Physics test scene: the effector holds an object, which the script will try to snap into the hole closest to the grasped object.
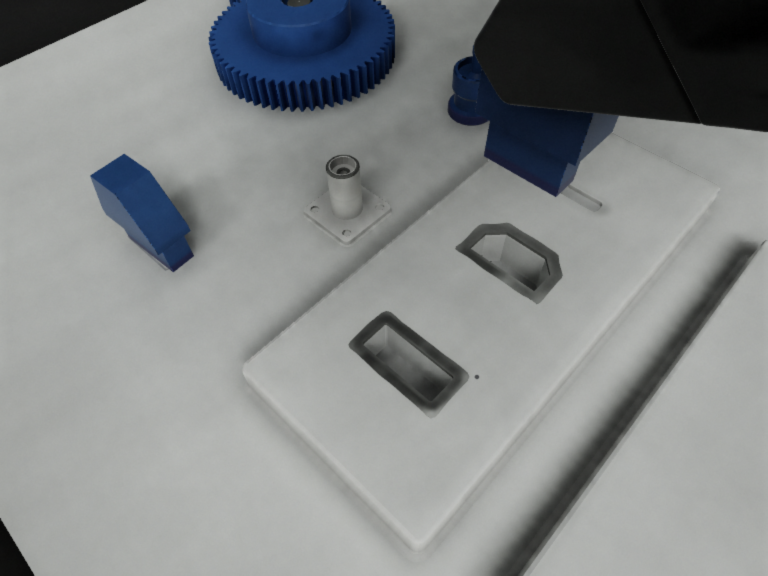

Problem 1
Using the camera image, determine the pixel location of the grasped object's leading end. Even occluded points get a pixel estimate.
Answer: (530, 165)

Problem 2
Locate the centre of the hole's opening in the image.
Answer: (513, 256)

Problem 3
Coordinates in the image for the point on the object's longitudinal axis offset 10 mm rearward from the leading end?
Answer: (541, 123)

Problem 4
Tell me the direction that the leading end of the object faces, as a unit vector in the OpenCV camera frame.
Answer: [0.02, 0.57, 0.82]

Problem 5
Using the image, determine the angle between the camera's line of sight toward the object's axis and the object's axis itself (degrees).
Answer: 49 degrees

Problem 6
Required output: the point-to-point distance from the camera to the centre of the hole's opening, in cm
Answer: 13.2 cm

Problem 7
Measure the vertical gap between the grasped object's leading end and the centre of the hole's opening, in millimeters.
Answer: 27.4 mm

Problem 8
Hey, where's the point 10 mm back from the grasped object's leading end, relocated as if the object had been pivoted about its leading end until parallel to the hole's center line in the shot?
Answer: (541, 123)

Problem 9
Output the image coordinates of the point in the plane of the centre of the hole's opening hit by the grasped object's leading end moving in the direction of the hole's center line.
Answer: (507, 253)

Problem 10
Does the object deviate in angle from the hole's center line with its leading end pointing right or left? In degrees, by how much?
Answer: 0 degrees
